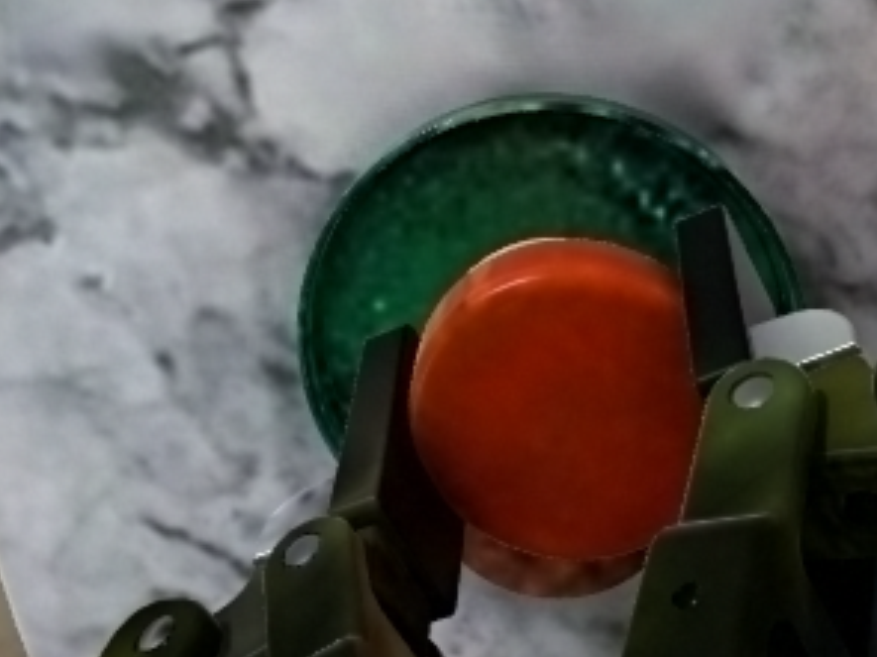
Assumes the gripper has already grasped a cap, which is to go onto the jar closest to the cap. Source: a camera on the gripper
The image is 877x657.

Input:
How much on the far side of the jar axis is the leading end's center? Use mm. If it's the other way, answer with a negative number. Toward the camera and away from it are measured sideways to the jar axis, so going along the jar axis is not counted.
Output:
-21.3
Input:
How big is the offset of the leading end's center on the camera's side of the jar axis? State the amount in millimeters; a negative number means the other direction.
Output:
21.3
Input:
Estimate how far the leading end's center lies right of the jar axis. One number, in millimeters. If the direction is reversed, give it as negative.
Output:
1.9
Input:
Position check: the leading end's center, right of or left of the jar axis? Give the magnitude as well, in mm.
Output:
Right, 1.9 mm
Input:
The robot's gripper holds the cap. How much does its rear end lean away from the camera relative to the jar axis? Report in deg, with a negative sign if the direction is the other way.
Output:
7
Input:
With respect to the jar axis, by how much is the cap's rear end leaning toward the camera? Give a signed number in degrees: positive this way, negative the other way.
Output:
-7
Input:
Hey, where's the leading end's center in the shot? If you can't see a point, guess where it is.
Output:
(573, 383)
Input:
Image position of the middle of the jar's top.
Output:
(554, 478)
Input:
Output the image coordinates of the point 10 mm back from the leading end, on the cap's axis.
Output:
(570, 424)
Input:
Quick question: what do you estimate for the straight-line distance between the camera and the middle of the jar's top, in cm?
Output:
22.0 cm
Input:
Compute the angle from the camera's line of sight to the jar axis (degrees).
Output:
28°
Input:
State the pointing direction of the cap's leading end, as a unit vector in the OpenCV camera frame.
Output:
[0.07, -0.33, 0.94]
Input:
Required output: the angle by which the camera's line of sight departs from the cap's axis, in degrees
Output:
31°
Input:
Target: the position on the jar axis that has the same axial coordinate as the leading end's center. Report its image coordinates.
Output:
(551, 524)
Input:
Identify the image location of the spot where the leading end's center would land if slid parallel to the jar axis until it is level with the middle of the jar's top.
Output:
(575, 344)
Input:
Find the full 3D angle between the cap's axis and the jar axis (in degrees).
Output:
7°
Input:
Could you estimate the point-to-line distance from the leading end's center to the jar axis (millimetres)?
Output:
21.4 mm
